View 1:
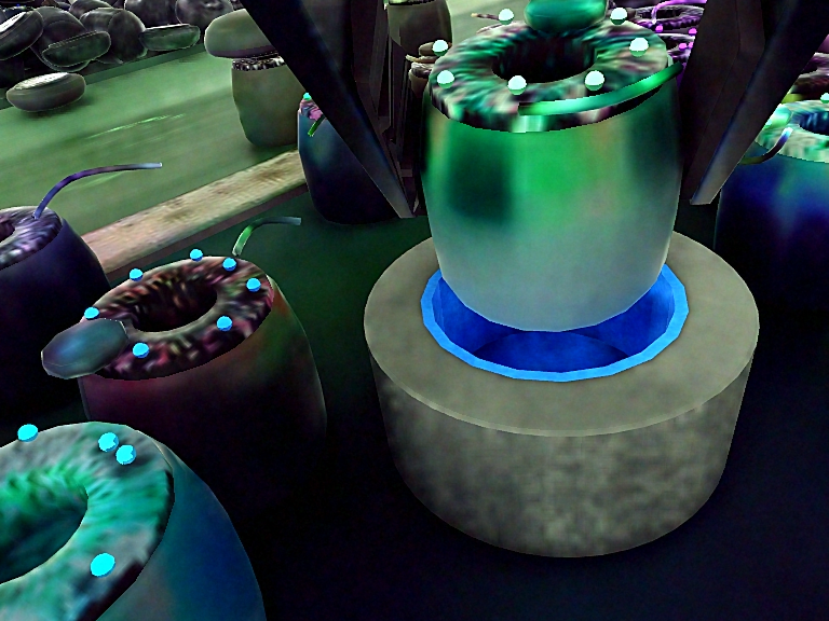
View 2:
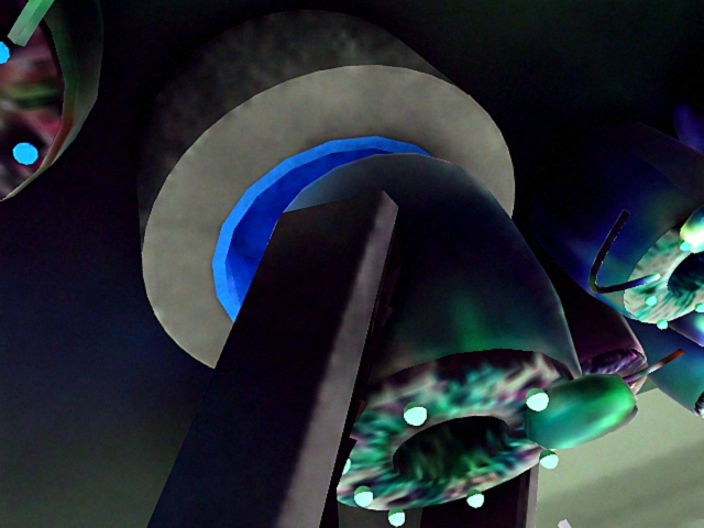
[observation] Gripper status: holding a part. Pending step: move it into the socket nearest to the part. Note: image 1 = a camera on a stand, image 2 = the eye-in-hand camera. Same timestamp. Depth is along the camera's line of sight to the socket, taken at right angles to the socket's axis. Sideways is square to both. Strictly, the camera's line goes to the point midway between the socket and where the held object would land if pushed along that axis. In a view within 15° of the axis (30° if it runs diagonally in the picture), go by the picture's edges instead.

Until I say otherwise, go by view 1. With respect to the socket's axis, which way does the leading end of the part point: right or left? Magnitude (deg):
1° right
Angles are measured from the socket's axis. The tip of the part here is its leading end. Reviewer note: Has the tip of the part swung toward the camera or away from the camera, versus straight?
The tip has swung 8° away from the camera.
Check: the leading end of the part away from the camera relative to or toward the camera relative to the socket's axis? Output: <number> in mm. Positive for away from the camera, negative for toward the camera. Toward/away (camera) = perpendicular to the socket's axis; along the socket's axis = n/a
+7.8
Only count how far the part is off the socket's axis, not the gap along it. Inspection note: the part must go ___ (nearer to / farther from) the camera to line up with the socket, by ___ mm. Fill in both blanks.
Nearer to, 7.8 mm
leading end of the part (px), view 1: (548, 258)
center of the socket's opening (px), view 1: (548, 293)
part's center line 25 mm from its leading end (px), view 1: (546, 164)
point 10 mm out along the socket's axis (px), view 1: (548, 256)
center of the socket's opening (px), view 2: (346, 257)
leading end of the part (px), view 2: (380, 248)
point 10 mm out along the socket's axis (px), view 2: (361, 286)
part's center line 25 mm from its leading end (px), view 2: (412, 339)
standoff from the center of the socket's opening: 4.7 mm
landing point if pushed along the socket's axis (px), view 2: (372, 235)
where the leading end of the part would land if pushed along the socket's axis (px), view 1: (548, 275)
